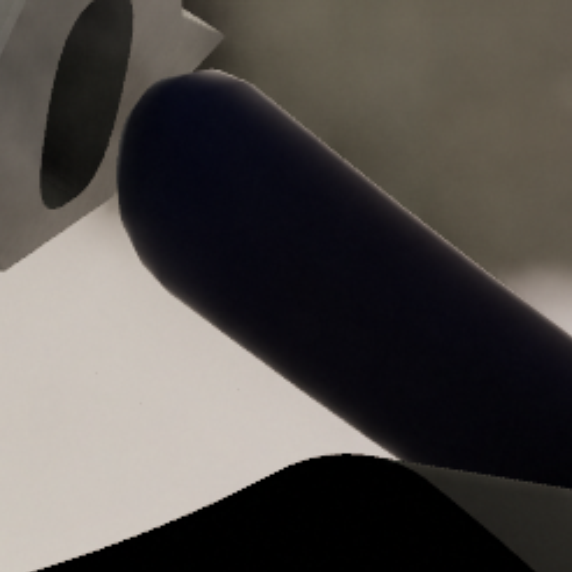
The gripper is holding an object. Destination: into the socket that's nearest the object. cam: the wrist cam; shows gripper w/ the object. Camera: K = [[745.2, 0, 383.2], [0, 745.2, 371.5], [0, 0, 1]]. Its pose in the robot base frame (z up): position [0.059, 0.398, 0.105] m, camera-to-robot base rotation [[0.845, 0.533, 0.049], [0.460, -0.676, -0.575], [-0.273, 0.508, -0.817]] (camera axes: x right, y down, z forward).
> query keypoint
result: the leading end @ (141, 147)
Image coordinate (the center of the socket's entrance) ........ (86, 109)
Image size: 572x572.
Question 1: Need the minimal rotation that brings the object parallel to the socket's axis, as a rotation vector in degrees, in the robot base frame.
[0, 16, -6]
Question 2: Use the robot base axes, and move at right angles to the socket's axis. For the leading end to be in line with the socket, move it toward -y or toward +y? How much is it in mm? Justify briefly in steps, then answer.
Move toward the bottom of the picture ≈ -0.3 mm, along [0.00, -0.86, 0.51]
Move further from the camera ≈ -0.3 mm, along [0.00, -0.51, -0.86]
y: -0.3 × -0.86 + -0.3 × -0.51 = 0.4 mm
Final answer: +y, 0.4 mm
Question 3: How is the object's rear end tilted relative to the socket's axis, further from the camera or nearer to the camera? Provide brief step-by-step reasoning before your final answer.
If it were straight, the object would be seen about 69° from end-on
It's seen about 52° from end-on
Its rear end leans 69 - 52 = 17° nearer to the camera, so its leading end points further from the camera
Final answer: nearer
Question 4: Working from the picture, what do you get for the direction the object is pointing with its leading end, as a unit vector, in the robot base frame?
[-0.95, -0.10, -0.28]
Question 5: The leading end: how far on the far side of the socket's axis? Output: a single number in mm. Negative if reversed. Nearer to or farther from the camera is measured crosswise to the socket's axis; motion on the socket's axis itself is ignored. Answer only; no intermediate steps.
0.3
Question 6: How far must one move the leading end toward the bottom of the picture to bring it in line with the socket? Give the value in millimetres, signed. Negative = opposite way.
-0.3
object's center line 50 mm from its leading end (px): (506, 415)
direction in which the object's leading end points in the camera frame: [-0.77, -0.58, 0.24]
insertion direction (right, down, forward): [-0.84, -0.53, -0.05]
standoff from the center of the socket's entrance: 7.1 mm
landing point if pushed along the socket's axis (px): (86, 111)
